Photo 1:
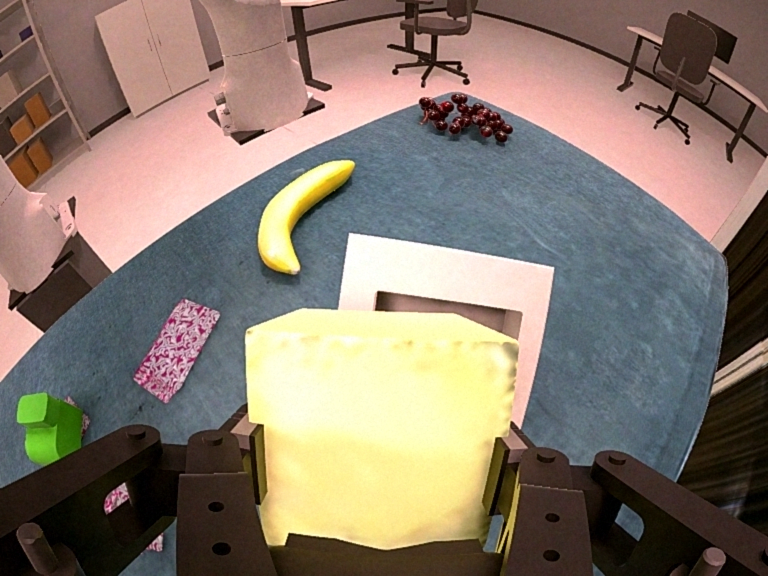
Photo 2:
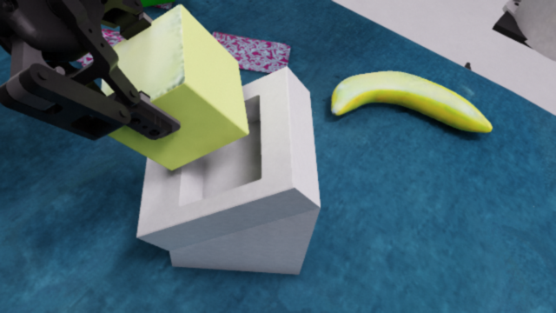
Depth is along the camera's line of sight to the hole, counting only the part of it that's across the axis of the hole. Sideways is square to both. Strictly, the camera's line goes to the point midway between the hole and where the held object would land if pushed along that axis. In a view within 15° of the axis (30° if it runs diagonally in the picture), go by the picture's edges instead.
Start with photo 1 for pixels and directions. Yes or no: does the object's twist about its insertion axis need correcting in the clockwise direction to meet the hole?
Yes
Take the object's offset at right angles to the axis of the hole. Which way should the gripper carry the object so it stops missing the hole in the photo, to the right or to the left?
It should carry it to the right.
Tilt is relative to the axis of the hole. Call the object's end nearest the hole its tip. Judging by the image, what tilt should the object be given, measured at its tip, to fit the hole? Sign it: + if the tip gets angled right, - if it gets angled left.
3°
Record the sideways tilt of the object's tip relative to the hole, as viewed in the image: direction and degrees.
Left, 3°
